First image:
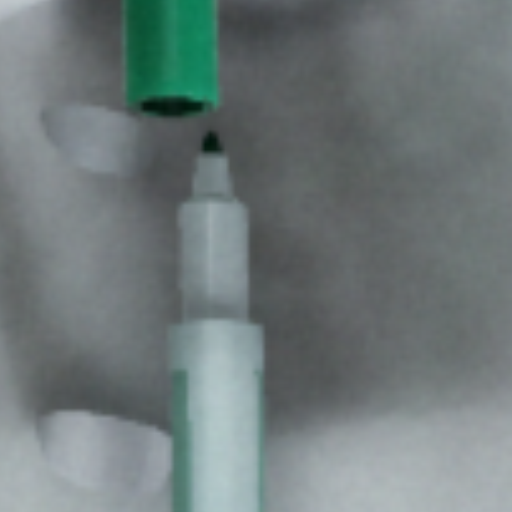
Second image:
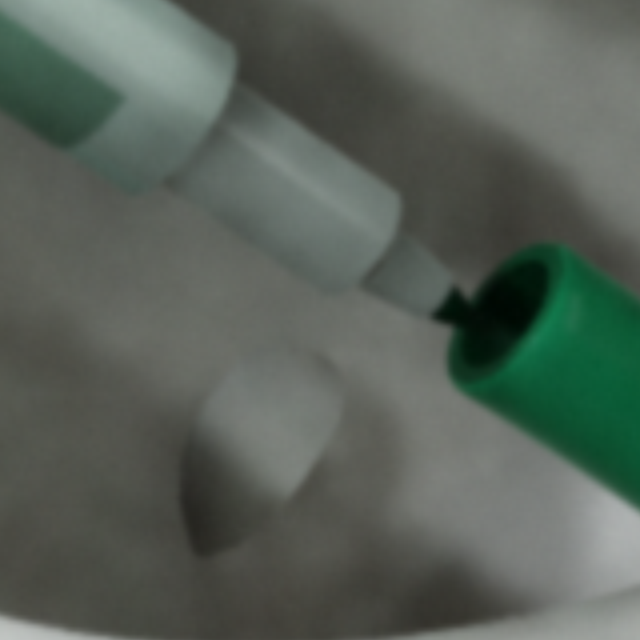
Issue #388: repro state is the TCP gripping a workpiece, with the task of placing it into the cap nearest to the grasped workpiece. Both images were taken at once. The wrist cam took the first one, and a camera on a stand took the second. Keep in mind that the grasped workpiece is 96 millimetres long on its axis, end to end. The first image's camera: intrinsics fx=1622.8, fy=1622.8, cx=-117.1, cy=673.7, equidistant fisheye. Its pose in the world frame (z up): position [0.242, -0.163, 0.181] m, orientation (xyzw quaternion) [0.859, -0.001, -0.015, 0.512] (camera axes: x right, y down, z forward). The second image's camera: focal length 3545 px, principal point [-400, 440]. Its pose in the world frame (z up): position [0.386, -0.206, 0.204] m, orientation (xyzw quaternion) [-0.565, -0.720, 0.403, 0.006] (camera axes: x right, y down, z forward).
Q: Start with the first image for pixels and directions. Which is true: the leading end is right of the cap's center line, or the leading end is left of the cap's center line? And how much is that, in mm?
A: 4 mm right

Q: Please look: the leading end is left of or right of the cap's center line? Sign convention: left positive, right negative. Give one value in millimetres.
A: -4

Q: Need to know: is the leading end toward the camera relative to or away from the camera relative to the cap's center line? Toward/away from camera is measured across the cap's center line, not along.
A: Toward
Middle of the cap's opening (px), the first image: [172, 106]
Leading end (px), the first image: [210, 130]
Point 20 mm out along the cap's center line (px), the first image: [176, 286]
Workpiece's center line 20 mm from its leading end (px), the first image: [215, 313]
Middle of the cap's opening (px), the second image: [504, 313]
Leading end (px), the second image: [472, 323]
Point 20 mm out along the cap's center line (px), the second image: [235, 128]
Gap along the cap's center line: 3 mm
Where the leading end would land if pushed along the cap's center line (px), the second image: [516, 353]
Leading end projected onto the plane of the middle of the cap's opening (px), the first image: [210, 101]
